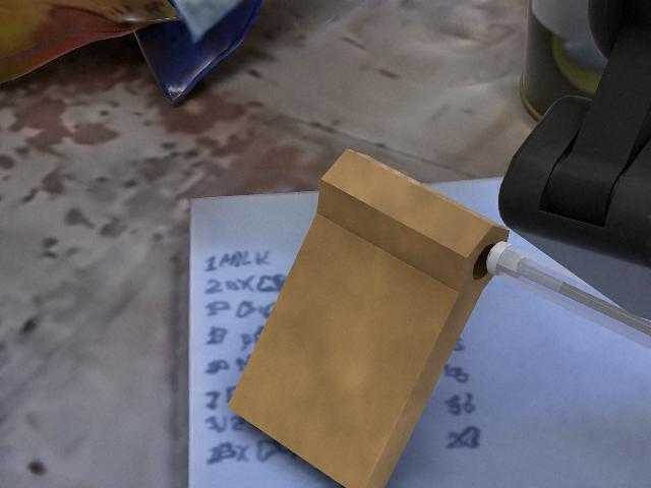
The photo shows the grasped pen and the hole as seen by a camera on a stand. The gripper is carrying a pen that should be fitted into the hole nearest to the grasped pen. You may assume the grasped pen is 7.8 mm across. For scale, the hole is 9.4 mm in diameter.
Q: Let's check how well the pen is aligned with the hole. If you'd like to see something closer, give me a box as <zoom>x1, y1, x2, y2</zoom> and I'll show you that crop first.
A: <zoom>470, 190, 630, 350</zoom>
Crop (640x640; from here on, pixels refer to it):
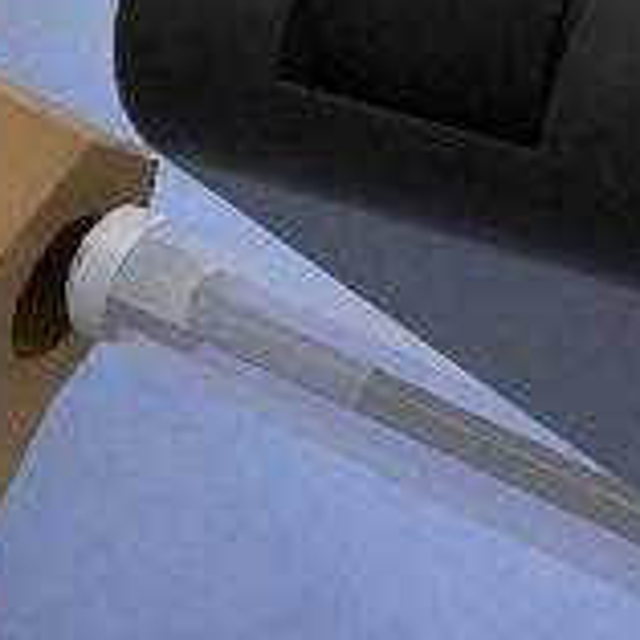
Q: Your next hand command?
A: Tilt the pen's rear end 3° down in the image, pivoting on its leading end. Shift the pen 2.2 mm down in the image and 3.1 mm away from the camera. Then slide it straight in.
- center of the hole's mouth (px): [60, 287]
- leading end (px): [97, 263]
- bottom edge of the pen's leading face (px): [67, 325]
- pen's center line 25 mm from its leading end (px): [480, 442]
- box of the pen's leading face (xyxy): [58, 200, 135, 325]
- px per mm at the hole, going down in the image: 17.4
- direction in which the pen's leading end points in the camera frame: [-0.78, -0.39, 0.50]
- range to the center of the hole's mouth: 32.6 cm
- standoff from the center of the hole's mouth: 2.6 mm
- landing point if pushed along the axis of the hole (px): [59, 243]
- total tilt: 3°
